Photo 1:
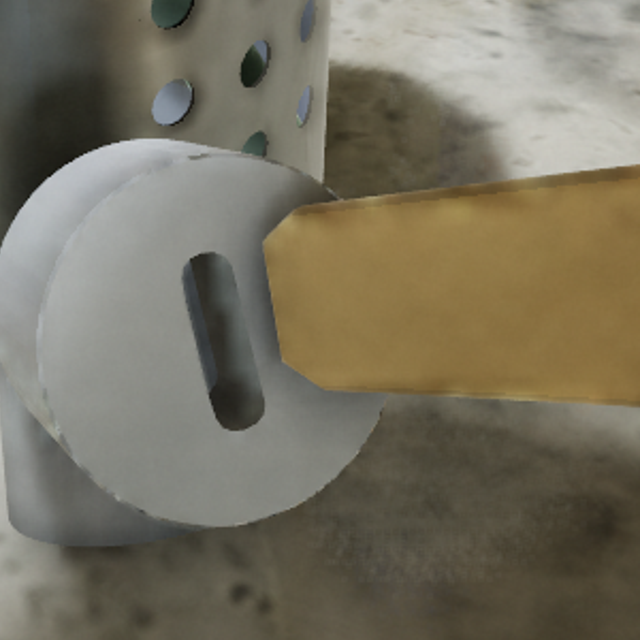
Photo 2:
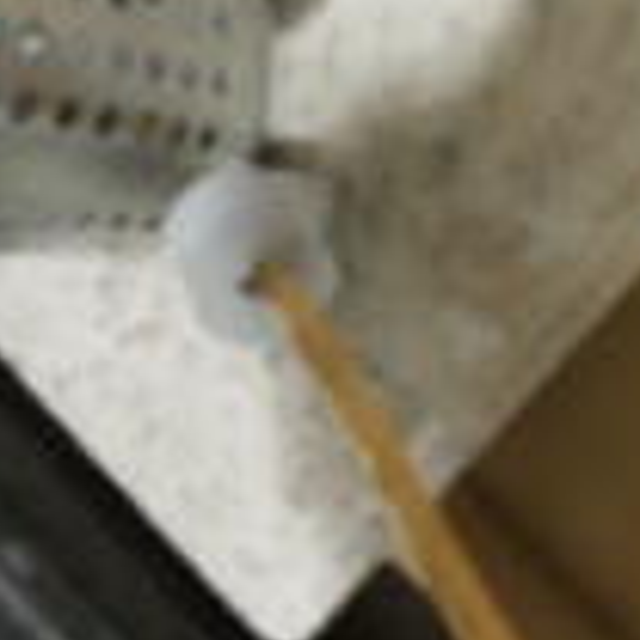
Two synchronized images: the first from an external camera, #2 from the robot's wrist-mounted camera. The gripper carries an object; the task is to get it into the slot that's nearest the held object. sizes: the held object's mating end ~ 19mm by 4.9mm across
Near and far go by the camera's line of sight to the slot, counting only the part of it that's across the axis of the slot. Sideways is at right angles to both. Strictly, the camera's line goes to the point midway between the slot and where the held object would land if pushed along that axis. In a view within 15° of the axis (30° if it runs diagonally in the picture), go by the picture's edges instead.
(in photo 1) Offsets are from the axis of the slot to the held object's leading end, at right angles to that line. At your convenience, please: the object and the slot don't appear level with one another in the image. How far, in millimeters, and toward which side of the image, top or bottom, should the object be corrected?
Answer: Toward the bottom, 7.0 mm
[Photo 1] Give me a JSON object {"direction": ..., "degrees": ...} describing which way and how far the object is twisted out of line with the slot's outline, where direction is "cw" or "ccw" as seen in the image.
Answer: {"direction": "cw", "degrees": 8}
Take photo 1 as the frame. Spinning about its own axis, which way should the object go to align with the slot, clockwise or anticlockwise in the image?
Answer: It should go anticlockwise.
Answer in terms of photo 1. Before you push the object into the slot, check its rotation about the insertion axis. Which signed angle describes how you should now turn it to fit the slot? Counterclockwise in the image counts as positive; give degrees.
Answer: +8°
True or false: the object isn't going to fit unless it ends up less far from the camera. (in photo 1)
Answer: True
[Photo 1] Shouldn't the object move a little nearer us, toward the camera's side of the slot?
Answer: Yes
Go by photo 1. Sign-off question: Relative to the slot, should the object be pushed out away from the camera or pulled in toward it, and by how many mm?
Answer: In toward the camera, 3.5 mm
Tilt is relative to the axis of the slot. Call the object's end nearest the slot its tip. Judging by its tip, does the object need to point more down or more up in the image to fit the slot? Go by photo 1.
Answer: up
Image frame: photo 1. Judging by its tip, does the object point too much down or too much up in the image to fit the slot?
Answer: down
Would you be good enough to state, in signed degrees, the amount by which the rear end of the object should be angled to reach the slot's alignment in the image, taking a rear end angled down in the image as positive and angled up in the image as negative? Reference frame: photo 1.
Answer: +11°
